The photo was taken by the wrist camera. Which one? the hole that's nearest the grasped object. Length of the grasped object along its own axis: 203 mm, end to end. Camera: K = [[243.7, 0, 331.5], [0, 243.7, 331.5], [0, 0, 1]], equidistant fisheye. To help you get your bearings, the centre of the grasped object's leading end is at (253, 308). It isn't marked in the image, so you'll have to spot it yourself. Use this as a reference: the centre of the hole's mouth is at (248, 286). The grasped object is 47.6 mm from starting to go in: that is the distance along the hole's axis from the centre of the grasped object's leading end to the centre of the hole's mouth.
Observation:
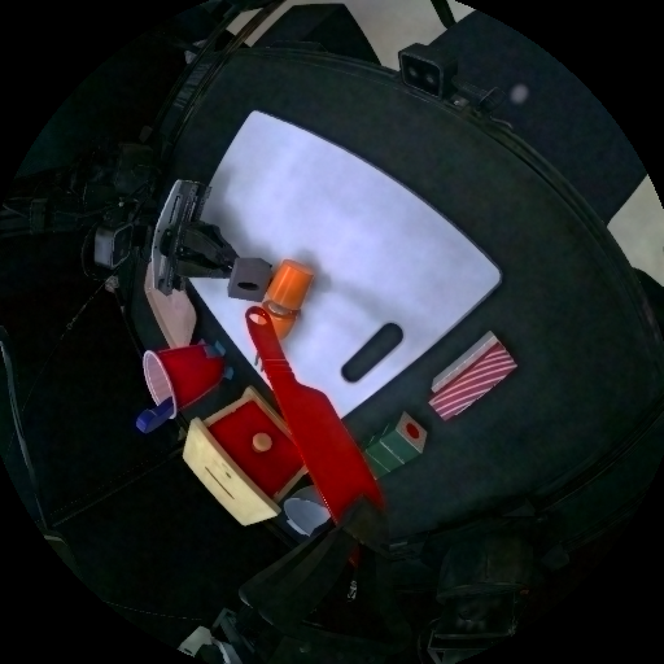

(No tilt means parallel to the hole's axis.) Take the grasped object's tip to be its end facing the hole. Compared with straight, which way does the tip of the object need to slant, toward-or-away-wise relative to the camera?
Away from the camera
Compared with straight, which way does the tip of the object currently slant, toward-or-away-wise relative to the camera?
Toward the camera
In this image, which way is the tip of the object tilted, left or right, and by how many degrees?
Left, 5 degrees
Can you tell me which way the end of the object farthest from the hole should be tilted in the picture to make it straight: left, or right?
Left
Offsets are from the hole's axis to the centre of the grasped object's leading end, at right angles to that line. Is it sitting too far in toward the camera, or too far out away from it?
Too far in toward the camera
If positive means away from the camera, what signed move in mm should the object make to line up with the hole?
+3.6 mm
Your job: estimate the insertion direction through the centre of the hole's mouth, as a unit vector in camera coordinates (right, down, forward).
[-0.39, -0.61, 0.69]
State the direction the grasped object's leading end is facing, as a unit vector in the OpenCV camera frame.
[-0.48, -0.67, 0.57]
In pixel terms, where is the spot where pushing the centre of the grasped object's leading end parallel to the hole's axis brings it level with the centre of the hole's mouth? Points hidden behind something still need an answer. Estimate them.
(247, 283)
